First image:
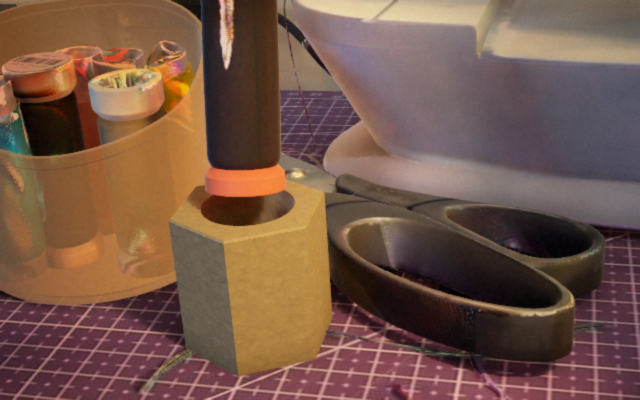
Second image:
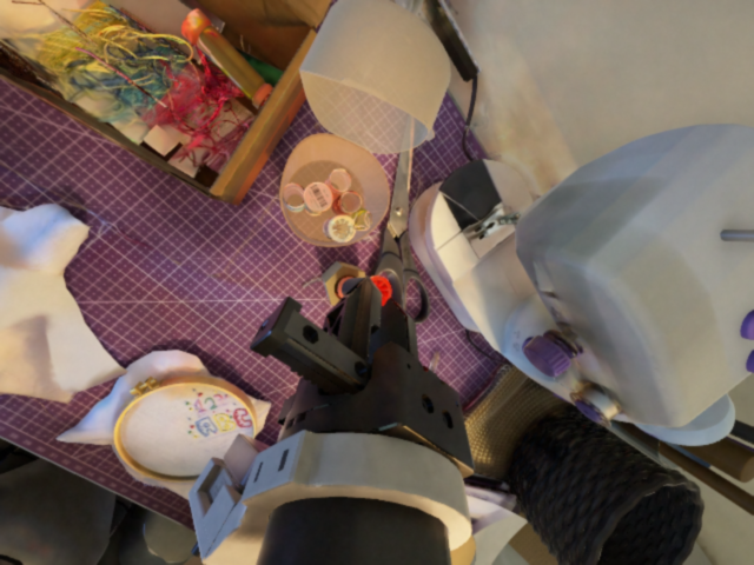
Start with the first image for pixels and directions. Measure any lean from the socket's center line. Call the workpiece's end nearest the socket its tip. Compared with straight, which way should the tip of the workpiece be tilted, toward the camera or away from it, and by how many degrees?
Away from the camera, 13°

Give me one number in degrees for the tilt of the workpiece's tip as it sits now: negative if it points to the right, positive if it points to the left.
+4°
